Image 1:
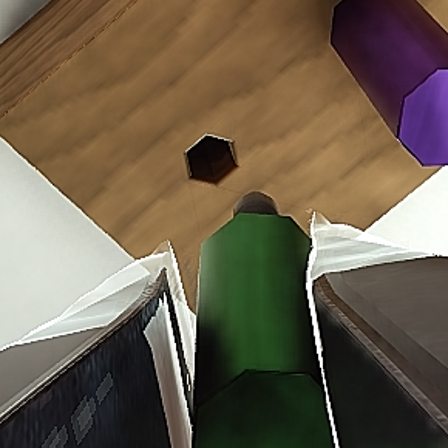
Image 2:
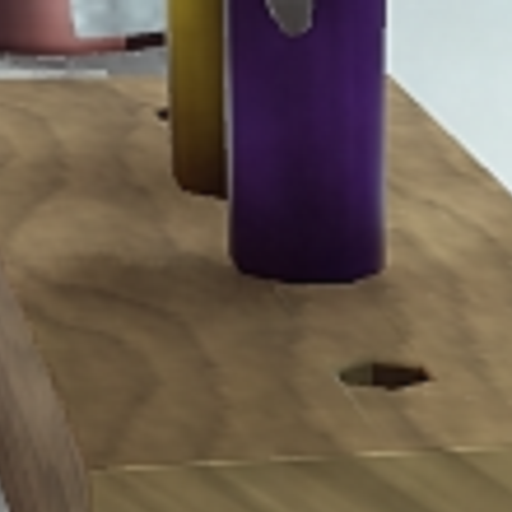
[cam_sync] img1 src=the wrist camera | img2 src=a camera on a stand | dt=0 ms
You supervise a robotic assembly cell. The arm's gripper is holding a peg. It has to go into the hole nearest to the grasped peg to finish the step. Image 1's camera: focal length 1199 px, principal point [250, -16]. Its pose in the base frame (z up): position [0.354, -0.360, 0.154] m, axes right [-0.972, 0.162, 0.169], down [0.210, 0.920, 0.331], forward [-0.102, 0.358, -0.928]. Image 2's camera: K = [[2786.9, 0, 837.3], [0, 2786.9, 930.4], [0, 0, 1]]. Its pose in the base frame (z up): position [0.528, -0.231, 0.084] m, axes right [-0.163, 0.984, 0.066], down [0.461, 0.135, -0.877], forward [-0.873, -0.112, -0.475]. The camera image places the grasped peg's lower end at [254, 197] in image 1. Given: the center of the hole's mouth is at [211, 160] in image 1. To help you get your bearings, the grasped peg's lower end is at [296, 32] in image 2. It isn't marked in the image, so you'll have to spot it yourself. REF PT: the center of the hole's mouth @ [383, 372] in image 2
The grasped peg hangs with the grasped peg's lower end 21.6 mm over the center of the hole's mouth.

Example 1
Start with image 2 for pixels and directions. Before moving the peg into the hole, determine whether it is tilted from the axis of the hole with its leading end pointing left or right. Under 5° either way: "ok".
right

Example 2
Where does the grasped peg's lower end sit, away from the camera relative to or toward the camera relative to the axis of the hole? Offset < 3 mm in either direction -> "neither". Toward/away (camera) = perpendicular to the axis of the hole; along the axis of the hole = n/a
away

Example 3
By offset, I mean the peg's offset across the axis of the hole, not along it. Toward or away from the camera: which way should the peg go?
Toward the camera
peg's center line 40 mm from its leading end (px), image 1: [269, 424]
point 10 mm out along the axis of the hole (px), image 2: [381, 227]
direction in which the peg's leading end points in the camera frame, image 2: [0.08, 0.82, 0.56]
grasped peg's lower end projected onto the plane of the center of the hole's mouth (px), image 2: [304, 351]
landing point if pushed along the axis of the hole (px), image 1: [224, 108]
